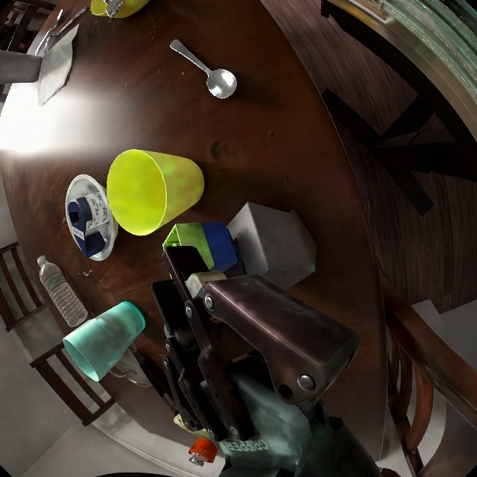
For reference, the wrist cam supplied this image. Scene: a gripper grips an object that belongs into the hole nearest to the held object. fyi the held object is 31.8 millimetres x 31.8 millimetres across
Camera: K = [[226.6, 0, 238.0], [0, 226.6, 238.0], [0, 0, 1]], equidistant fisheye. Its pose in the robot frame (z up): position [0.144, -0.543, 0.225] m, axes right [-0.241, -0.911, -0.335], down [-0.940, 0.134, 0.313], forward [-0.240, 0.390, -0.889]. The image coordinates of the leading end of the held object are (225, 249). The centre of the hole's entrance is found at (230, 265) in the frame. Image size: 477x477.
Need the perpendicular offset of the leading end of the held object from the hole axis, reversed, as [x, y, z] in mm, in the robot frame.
[-10.9, 3.5, 4.2]
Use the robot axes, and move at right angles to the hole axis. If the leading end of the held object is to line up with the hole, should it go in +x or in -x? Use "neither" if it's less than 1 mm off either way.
-x
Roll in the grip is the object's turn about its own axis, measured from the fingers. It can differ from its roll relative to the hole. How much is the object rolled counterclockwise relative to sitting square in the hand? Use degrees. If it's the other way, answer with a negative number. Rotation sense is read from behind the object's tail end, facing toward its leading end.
-19
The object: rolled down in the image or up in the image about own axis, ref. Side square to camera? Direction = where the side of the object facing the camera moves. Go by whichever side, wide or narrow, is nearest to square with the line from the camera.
up
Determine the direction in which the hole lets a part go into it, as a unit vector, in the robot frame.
[-0.44, -0.51, -0.74]
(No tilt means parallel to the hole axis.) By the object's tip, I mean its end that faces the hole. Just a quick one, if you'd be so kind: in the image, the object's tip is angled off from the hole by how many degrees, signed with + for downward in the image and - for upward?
-11°
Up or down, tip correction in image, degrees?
Down 11°
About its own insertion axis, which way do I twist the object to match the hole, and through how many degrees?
Counterclockwise, through 5 degrees.
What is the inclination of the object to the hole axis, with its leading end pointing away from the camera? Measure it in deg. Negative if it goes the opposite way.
4
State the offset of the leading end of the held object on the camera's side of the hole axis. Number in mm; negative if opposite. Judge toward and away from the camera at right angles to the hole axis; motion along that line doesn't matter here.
2
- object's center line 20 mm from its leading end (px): (202, 252)
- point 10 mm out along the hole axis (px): (219, 264)
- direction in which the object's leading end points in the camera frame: [0.78, -0.07, 0.62]
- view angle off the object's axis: 55 degrees
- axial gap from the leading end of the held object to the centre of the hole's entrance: 7 mm
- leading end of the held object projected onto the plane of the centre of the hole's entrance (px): (232, 250)
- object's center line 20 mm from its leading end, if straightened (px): (201, 247)
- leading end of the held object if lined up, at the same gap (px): (222, 265)
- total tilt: 12 degrees
